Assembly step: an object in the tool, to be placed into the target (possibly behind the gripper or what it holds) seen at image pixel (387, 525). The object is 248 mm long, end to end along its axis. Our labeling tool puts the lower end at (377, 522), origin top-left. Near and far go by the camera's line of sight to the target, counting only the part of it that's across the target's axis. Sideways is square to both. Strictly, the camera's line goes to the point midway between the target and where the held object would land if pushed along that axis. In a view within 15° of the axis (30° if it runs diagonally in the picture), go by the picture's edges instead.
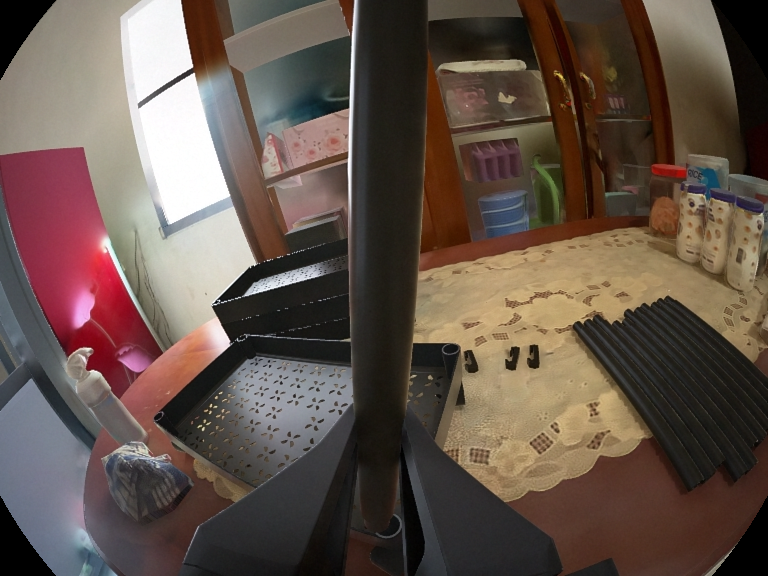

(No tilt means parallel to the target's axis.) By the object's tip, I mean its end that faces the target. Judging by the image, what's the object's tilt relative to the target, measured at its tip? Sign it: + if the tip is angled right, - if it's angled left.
-14°

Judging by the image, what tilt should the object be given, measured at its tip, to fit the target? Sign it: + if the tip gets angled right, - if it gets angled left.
14°

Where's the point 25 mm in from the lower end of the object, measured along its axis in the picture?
(377, 504)

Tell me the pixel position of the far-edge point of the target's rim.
(381, 517)

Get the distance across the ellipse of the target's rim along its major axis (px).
24

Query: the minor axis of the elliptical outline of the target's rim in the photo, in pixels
20

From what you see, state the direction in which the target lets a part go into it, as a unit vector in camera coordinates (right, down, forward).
[0.24, 0.88, 0.40]

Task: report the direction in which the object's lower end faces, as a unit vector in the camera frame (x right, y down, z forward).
[-0.03, 0.92, 0.39]

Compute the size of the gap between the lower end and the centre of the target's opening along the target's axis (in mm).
11.2

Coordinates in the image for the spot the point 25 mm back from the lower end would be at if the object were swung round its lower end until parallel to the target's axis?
(363, 505)

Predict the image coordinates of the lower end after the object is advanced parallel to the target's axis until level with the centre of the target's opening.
(382, 528)
